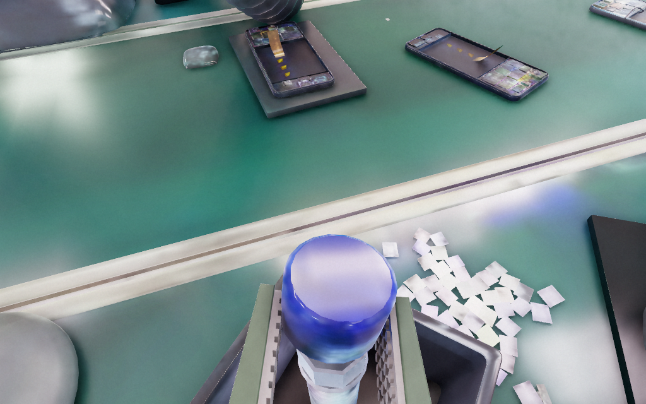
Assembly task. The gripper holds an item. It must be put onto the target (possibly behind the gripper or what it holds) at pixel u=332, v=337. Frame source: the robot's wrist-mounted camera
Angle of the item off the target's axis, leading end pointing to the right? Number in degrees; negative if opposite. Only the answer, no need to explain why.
-9

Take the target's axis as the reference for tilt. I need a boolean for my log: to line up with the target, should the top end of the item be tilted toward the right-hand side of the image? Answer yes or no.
no

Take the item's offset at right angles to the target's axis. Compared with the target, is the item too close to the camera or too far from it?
Too close

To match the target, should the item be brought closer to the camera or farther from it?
Farther
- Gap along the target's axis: 26.8 mm
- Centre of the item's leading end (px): (331, 312)

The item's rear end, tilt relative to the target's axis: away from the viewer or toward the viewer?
Away

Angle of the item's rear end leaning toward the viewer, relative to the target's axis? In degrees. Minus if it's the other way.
-5
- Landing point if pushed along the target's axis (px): (331, 342)
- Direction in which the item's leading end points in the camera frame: [-0.13, 0.71, 0.69]
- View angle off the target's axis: 21 deg
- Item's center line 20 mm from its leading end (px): (340, 277)

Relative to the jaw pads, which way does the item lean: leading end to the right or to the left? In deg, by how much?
Left, 2 deg
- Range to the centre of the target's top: 15.8 cm
